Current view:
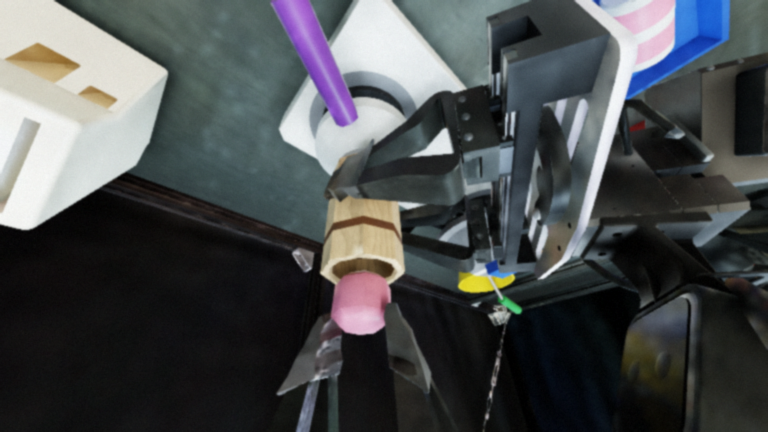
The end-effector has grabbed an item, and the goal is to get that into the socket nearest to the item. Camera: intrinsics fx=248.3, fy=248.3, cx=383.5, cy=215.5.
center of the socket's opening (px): (363, 273)
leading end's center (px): (363, 279)
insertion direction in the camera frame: [-0.04, -0.80, 0.60]
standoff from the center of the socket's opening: 3 mm
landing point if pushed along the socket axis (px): (363, 275)

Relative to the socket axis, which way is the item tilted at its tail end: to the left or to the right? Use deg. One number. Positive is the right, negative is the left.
-2

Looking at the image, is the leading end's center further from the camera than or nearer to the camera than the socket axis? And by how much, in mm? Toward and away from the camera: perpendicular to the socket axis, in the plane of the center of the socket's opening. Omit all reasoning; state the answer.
further, 2 mm

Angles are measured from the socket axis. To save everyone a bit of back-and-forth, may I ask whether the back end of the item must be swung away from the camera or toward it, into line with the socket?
Away
